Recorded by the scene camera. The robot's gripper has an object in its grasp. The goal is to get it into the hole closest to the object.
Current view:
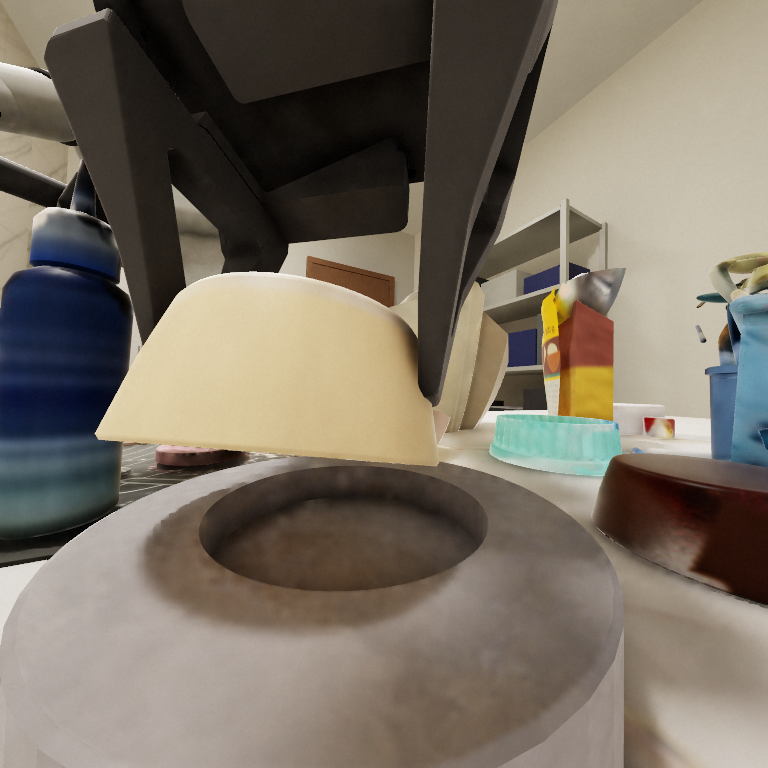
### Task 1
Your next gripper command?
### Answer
Swing the object's top 5.9° left and 13.5° closer to the camera, pivoting on its bottom. Shift the object 14.4 mm right and 7.9 mm farther from the camera. Then guide it straight in.
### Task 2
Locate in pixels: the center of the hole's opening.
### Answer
(350, 500)
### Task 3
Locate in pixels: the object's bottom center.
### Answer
(291, 455)
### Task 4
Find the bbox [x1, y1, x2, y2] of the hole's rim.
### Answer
[198, 465, 487, 591]
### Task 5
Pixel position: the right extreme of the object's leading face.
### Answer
(429, 466)
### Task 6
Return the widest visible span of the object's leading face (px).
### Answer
346
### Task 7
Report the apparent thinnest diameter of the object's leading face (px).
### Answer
3
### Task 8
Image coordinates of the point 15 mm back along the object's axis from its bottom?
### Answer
(302, 391)
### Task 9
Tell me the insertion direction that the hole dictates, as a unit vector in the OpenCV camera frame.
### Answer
[-0.02, 1.00, -0.02]
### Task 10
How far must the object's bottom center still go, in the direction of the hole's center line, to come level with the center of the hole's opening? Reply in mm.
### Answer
14.0 mm
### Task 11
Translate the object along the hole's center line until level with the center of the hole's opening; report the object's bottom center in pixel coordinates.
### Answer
(289, 517)
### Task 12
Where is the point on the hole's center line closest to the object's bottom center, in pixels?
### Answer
(352, 446)
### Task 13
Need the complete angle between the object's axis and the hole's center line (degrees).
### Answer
14.7
